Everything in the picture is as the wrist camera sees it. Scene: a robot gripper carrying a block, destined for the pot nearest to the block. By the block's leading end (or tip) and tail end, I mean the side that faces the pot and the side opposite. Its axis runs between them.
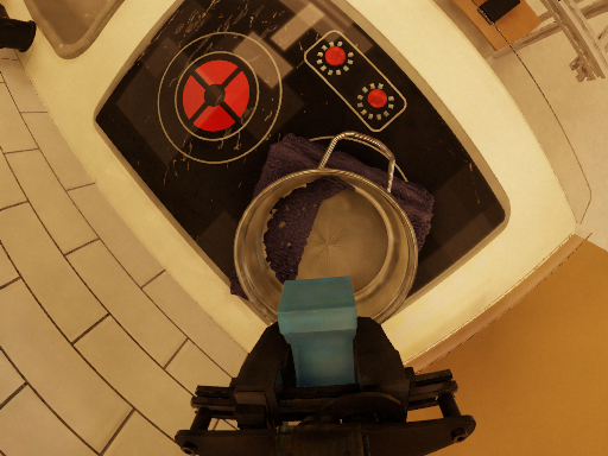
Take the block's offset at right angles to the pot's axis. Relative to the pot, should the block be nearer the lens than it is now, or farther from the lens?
Nearer
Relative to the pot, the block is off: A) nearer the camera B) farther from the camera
B
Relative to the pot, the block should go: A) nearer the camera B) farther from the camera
A
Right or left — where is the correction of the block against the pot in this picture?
Left
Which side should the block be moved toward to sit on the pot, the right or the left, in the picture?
left
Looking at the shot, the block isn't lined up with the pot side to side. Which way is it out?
Right
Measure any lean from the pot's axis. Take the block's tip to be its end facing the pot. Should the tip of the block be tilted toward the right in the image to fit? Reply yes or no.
yes
